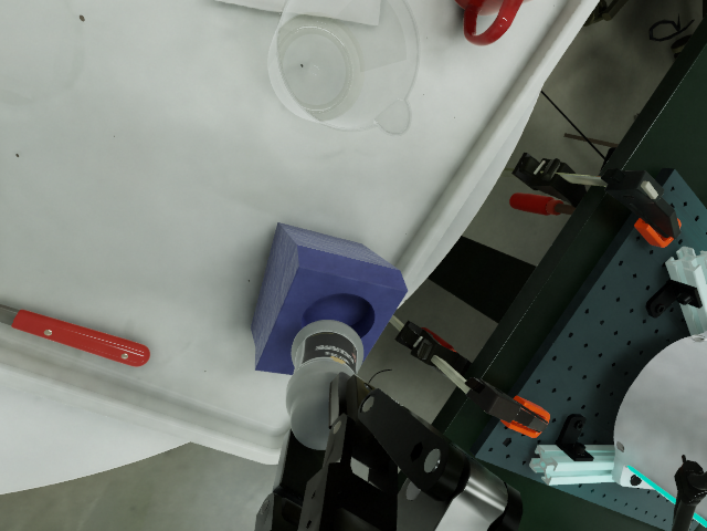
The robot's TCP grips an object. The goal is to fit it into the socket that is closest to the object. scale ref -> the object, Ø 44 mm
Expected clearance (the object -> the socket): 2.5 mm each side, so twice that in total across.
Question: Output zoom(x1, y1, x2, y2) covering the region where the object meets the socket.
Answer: zoom(120, 211, 440, 531)
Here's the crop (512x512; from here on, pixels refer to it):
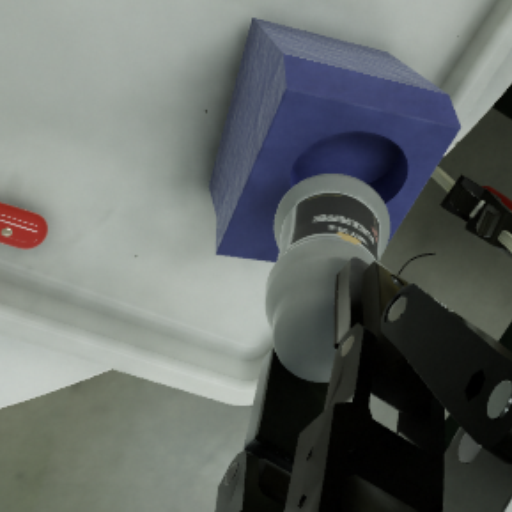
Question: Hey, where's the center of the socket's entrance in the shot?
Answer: [349, 176]
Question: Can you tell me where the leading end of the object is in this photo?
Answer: [332, 225]
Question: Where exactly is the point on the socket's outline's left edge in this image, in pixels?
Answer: [290, 186]
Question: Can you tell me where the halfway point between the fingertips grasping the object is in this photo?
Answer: [331, 319]
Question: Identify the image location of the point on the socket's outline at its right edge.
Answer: [408, 166]
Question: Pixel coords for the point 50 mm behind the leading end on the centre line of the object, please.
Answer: [325, 303]
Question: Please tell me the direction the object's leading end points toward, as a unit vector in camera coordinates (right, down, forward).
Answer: [-0.02, -0.29, 0.96]
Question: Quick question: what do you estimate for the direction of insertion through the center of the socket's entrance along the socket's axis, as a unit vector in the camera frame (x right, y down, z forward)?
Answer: [-0.15, -0.61, 0.77]
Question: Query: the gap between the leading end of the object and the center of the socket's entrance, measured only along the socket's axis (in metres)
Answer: 0.0243 m
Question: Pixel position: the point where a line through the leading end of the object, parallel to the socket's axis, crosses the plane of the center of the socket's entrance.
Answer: [326, 179]
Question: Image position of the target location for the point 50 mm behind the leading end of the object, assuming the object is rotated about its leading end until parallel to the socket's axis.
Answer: [348, 344]
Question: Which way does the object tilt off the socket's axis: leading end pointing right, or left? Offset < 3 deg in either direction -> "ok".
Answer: right
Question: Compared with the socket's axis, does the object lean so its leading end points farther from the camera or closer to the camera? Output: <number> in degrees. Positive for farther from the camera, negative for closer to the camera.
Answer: +22
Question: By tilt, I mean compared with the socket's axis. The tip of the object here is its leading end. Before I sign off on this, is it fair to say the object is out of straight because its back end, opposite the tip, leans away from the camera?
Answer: No
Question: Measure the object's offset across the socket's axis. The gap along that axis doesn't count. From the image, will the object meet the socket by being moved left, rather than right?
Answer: No
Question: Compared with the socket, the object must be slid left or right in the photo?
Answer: Right
